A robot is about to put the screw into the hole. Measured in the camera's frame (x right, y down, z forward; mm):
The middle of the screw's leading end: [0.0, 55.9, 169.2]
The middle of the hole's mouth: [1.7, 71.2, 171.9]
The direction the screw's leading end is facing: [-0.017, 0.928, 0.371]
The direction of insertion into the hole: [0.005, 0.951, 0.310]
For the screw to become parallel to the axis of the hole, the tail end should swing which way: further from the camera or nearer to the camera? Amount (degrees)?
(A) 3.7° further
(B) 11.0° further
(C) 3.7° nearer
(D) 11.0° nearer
A
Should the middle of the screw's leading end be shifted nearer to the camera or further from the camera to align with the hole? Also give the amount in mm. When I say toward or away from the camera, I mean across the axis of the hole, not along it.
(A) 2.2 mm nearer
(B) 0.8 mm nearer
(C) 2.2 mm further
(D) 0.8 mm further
A
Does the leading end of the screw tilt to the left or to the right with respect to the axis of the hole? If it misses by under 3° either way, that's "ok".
ok
